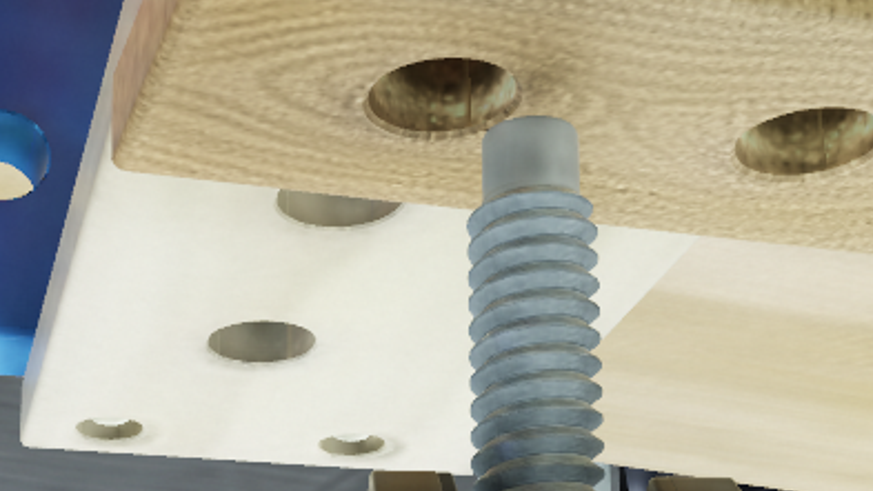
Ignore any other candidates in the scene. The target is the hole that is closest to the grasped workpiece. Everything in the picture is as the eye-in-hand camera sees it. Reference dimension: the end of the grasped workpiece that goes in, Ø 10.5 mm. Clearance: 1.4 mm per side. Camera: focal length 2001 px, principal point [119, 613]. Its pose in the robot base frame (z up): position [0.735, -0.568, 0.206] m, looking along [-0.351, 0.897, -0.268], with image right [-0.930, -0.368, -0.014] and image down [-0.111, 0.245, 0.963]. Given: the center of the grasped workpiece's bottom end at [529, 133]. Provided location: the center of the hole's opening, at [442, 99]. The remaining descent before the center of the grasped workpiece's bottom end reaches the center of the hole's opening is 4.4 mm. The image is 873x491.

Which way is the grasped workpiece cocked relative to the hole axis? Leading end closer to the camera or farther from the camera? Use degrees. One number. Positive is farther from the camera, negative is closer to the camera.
-3.2
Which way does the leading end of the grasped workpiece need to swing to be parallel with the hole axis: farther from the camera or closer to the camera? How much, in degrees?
farther, 3.2°
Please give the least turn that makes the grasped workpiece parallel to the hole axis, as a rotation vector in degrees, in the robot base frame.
[3, 1, 0]
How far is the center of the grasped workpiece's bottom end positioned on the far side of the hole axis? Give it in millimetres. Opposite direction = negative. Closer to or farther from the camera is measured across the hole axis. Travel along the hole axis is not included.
-0.5
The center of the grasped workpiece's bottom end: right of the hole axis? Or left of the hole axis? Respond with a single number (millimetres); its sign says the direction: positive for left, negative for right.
-7.5
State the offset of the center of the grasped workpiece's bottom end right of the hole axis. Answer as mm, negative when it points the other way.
7.5
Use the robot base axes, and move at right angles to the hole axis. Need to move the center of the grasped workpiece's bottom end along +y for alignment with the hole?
yes
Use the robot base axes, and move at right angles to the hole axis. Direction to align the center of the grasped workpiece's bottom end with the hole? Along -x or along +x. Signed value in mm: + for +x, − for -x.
6.1
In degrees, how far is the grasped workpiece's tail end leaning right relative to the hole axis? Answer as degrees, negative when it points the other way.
-1.1
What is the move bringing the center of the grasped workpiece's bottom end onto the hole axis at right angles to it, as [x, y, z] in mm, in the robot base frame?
[6.1, 4.5, 0.0]
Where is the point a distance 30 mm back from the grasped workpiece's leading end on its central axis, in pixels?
[537, 459]
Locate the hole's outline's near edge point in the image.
[439, 60]
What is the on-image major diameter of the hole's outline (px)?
149 px
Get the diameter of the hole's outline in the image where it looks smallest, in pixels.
75 px
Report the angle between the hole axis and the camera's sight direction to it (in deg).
60.3°
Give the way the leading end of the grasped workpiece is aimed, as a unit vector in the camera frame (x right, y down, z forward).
[0.02, -0.98, 0.21]
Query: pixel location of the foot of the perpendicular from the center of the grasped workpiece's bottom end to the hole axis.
[443, 143]
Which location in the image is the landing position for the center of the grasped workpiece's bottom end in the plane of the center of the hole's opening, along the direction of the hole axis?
[527, 89]
